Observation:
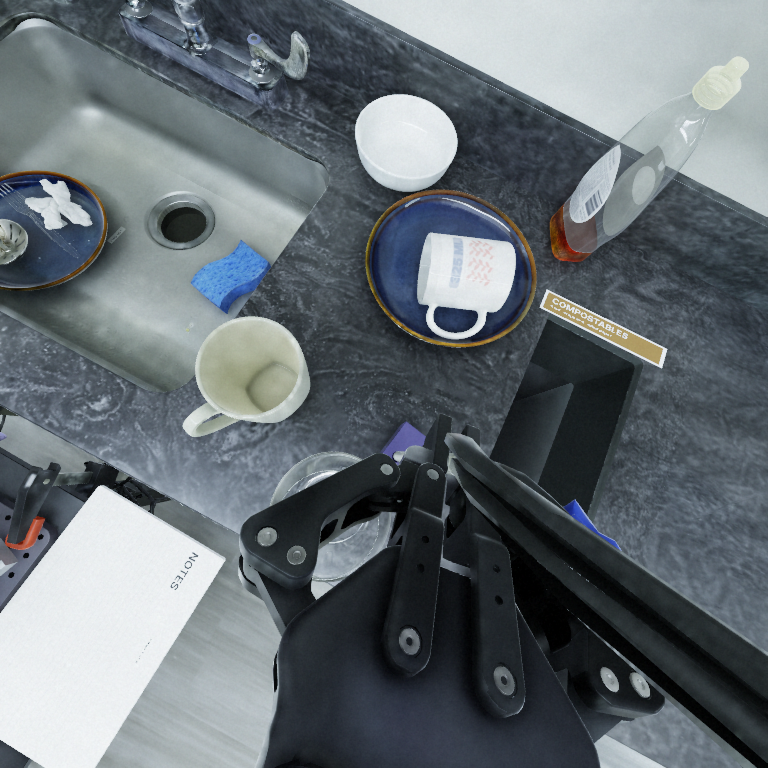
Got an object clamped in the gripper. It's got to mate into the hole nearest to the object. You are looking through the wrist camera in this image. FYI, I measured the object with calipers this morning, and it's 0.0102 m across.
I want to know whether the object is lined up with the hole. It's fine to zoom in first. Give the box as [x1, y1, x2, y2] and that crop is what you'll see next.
[330, 390, 430, 490]
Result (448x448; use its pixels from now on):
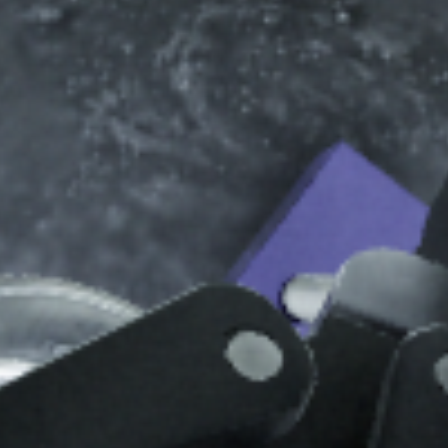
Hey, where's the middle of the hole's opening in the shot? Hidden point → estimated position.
x=303, y=300
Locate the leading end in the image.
x=305, y=297
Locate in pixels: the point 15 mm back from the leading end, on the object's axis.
x=314, y=298
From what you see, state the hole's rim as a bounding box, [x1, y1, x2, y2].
[278, 274, 328, 326]
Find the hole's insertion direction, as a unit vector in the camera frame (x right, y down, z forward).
[-0.10, 0.22, 0.97]
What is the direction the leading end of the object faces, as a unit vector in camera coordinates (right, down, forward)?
[-0.08, 0.20, 0.98]
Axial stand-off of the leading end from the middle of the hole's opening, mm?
Hard to tell when looking along the axis: roughly 0 to 20 mm. A side view would settle it.
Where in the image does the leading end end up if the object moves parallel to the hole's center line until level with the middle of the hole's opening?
x=302, y=297
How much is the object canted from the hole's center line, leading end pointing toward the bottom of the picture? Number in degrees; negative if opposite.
-1
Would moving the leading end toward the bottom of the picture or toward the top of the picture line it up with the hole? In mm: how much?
down, 1 mm
